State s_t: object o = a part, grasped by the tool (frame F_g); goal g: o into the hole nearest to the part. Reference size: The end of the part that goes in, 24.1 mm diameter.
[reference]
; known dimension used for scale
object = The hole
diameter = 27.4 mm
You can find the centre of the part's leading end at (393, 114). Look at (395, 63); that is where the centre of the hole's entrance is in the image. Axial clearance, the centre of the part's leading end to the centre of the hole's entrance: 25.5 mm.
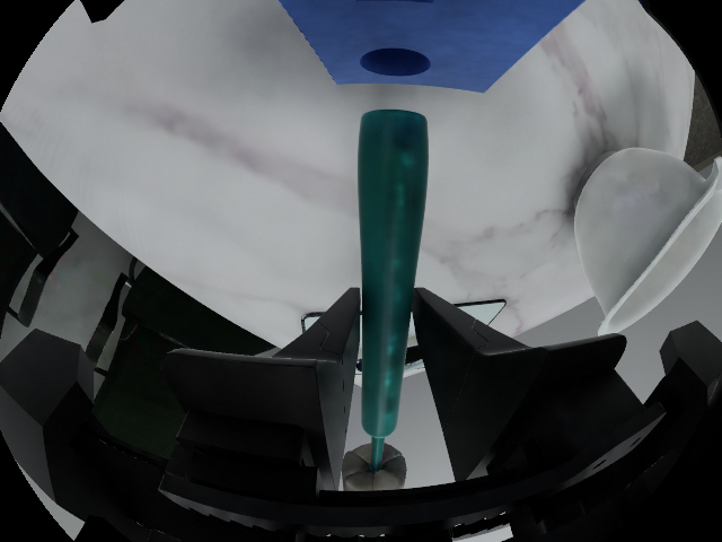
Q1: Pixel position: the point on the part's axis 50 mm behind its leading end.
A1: (390, 255)
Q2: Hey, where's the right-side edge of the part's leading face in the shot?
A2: (426, 116)
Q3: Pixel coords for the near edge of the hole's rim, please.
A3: (395, 47)
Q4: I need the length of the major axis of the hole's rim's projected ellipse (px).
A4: 71 px
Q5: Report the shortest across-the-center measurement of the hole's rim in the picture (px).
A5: 28 px
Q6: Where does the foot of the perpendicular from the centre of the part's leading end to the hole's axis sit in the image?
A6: (394, 122)
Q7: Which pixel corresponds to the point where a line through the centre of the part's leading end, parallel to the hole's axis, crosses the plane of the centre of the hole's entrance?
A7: (394, 49)
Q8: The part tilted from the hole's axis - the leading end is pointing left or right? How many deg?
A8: left, 1°
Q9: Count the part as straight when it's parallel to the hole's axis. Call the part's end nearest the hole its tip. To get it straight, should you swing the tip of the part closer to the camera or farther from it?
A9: farther
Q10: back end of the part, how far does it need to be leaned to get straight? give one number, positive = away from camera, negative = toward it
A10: -4°
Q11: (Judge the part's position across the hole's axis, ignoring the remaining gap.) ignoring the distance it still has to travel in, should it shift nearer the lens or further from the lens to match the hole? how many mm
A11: further from the lens, 12 mm
